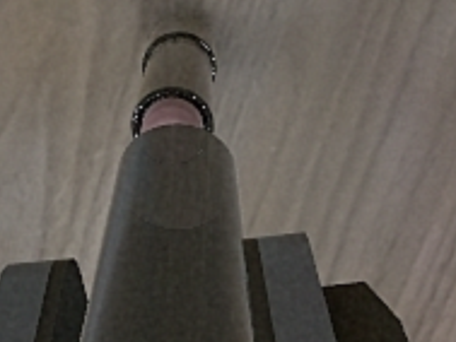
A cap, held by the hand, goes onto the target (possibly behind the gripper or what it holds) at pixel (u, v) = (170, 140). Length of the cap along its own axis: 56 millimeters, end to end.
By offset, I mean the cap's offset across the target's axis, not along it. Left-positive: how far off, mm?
-1.7 mm

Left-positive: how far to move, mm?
1.7 mm

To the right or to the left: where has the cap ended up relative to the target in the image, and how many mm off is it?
To the right, 1.7 mm

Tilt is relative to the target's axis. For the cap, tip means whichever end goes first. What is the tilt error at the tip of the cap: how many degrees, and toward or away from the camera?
4.1° toward the camera

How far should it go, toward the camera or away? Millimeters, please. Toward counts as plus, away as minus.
-1.8 mm

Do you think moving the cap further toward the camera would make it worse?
Yes
